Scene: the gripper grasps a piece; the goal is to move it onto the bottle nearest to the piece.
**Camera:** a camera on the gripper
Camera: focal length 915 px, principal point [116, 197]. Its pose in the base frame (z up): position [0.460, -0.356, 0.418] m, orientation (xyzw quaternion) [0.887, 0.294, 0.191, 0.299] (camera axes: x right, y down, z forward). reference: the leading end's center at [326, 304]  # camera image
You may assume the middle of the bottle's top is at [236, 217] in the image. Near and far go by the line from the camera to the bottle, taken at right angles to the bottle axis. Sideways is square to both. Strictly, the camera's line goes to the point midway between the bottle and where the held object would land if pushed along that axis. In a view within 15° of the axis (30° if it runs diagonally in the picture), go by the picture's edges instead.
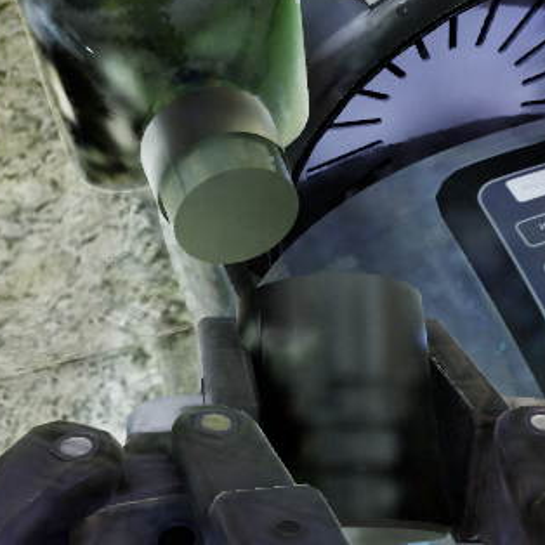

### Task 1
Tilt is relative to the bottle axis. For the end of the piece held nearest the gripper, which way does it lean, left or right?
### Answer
left

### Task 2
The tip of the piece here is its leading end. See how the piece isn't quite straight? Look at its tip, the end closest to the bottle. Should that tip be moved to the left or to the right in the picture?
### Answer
Left

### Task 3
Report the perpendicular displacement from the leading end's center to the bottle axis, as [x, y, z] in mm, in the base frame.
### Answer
[6.8, -13.9, 0.0]

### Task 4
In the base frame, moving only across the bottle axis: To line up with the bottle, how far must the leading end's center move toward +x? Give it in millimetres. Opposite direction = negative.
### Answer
7

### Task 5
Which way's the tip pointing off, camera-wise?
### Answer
Toward the camera.

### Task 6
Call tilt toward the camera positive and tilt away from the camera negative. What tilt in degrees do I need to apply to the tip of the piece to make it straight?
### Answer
-19°

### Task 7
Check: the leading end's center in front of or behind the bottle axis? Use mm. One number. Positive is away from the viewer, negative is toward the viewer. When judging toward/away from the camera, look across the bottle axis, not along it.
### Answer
-12

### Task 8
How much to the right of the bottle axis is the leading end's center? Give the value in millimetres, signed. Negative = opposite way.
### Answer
9

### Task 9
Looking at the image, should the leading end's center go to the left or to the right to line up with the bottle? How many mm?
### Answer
Left, 9 mm

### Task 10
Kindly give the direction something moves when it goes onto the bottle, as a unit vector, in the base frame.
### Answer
[0.00, 0.00, -1.00]

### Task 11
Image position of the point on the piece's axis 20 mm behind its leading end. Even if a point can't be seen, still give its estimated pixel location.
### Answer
[336, 422]

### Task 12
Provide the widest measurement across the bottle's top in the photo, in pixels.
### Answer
130 px

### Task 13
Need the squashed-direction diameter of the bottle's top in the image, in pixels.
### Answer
91 px

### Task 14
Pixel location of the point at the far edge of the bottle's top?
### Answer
[254, 257]

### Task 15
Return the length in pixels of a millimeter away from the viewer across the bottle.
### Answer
3.3

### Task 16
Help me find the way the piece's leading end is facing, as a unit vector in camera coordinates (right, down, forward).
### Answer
[0.02, -0.90, 0.43]

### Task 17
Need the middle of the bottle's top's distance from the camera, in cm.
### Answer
19.7 cm

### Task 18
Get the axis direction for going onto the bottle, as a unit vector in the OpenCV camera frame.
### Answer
[-0.16, -0.64, 0.75]

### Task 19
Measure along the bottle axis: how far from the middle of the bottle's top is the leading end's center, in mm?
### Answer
40 mm

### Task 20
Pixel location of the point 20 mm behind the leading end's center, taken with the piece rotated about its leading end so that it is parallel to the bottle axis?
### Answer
[370, 399]

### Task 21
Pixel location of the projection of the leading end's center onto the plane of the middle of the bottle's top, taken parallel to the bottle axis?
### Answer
[260, 161]
